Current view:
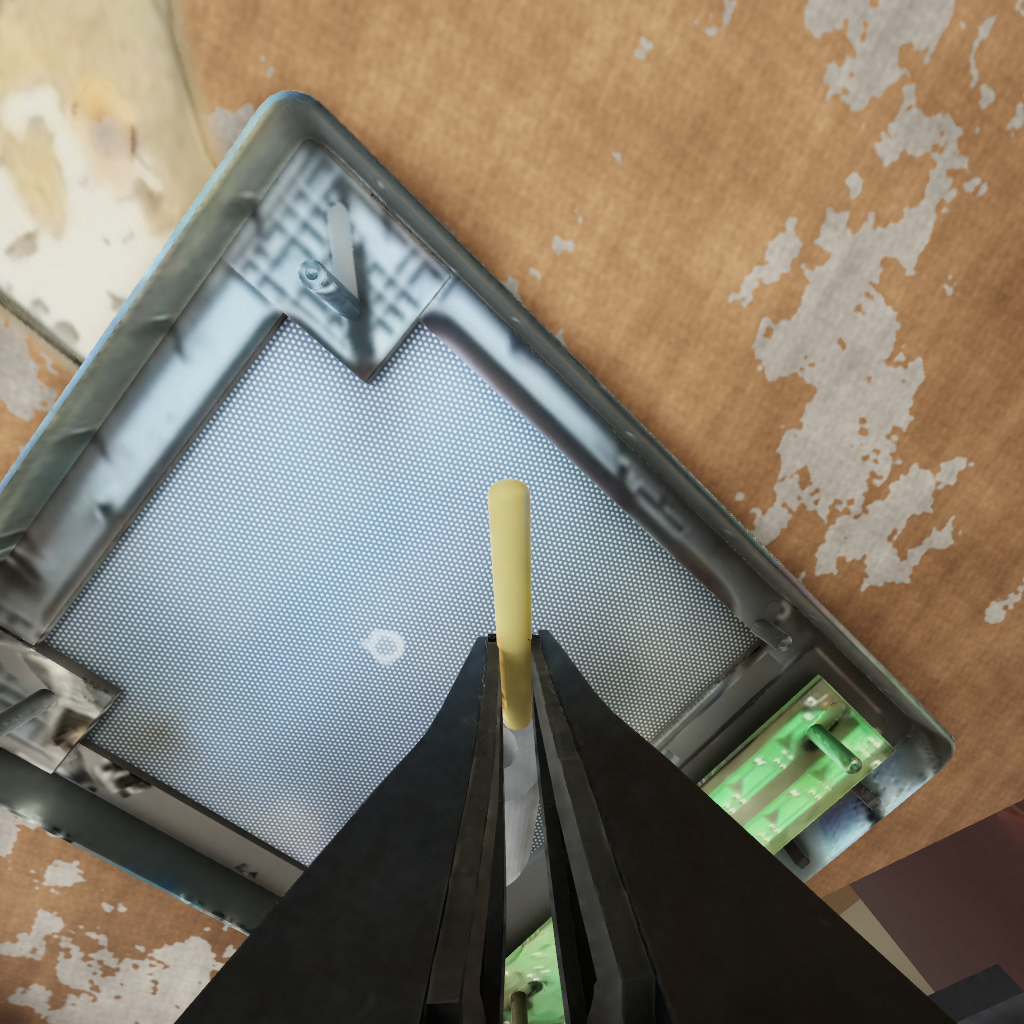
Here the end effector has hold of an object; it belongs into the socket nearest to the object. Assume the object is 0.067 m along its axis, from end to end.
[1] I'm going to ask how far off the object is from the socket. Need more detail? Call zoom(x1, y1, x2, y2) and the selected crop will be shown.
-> zoom(380, 610, 610, 840)
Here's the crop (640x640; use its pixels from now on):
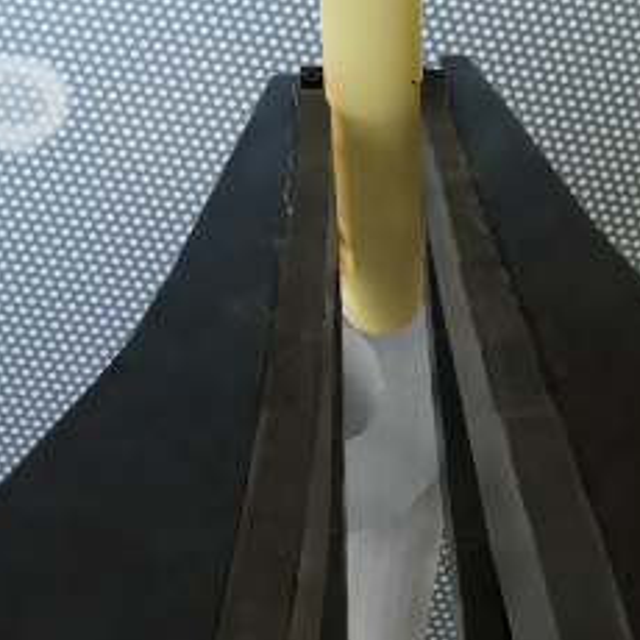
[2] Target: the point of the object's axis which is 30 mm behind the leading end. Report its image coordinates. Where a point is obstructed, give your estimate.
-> (372, 68)
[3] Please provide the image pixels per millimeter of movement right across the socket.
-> 9.7
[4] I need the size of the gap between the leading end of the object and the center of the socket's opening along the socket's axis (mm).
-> 16 mm
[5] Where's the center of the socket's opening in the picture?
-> (321, 380)
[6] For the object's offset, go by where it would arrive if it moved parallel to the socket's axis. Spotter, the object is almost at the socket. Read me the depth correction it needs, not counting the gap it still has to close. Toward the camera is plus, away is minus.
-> -3 mm
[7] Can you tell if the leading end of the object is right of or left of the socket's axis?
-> Right
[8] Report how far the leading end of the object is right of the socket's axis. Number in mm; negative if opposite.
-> 5
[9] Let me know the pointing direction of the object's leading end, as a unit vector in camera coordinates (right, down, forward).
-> [0.03, 0.90, 0.44]
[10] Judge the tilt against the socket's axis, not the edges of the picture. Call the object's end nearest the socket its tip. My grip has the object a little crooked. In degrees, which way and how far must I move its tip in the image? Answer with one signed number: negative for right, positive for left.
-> 5.3°
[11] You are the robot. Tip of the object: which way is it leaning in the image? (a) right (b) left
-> a
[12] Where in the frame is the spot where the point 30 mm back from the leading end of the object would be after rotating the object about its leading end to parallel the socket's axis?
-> (407, 64)
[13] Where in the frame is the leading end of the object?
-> (381, 307)
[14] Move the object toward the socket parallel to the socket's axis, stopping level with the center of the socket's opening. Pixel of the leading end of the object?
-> (370, 411)
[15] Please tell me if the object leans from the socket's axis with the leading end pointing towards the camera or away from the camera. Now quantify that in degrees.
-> Away, 1.4°
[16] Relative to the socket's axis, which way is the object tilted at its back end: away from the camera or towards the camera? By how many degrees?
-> Towards, 1.4°
